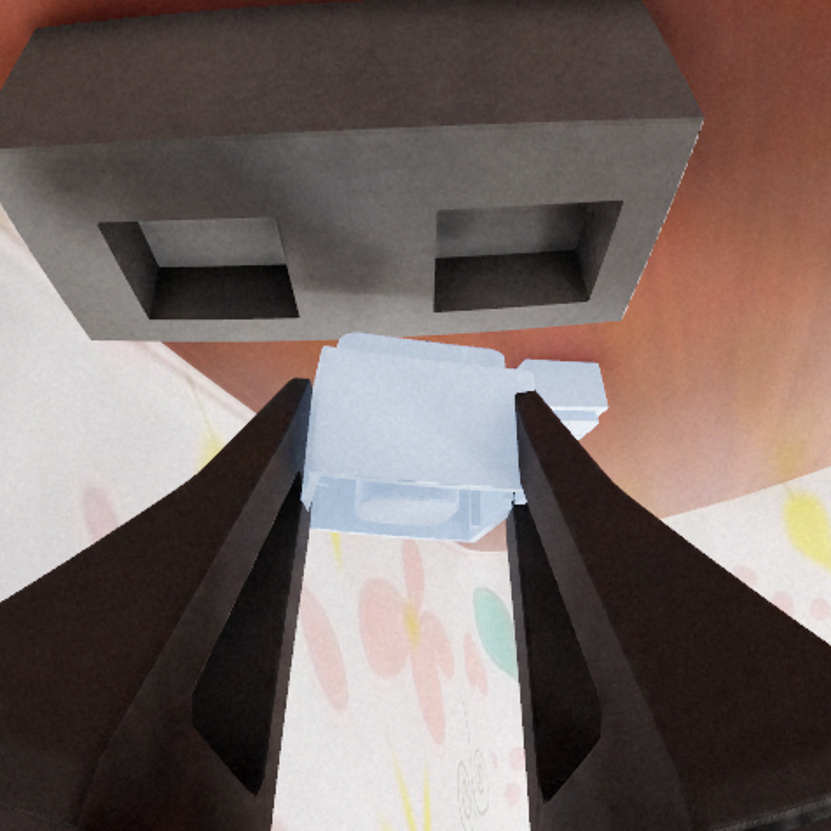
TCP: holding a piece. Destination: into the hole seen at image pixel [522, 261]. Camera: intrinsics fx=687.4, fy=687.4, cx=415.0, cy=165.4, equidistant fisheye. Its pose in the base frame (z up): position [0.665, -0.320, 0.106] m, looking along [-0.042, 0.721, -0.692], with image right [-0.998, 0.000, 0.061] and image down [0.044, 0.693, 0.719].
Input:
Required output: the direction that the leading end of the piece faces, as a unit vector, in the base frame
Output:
[-0.08, 0.02, -1.00]

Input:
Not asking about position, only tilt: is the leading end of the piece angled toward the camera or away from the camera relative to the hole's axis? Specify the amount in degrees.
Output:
Away, 1.6°

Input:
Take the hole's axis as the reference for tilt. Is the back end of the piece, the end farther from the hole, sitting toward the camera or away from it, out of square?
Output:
Toward the camera

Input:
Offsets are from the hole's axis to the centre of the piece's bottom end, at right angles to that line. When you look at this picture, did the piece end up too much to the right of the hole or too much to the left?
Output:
left

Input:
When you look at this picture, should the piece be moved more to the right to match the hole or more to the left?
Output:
right

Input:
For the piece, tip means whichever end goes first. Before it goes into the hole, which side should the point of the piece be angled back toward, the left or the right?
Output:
It should be angled back toward the left.

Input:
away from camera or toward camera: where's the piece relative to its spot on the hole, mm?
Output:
toward camera, 6.2 mm

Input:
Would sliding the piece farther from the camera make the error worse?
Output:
No

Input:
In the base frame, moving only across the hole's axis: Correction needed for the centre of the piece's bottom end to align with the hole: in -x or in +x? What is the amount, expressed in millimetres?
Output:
-x, 23.4 mm

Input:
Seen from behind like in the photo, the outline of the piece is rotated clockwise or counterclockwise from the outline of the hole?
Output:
clockwise

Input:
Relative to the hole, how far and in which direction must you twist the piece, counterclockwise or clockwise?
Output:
Twist it 12.9° counterclockwise.

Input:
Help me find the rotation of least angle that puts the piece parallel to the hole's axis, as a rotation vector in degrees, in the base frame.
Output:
[-1, -4, 0]

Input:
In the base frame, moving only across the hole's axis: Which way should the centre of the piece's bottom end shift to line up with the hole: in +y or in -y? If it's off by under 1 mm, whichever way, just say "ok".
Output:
+y

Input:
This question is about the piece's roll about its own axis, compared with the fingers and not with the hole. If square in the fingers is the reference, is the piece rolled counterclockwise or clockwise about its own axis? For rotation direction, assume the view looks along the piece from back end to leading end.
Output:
Clockwise

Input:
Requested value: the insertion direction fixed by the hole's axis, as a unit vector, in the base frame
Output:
[0.00, 0.00, -1.00]

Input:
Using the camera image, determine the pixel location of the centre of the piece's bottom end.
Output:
[409, 377]

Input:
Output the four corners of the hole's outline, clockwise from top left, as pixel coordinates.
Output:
[437, 210], [624, 200], [588, 301], [433, 312]

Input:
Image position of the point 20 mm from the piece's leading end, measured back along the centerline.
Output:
[406, 489]

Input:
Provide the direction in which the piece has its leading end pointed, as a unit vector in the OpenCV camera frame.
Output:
[0.02, -0.71, 0.71]

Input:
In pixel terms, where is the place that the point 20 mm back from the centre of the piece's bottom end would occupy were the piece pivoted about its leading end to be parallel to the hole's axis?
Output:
[416, 490]

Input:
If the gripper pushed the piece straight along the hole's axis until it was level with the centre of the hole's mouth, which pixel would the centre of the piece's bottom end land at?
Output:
[401, 258]
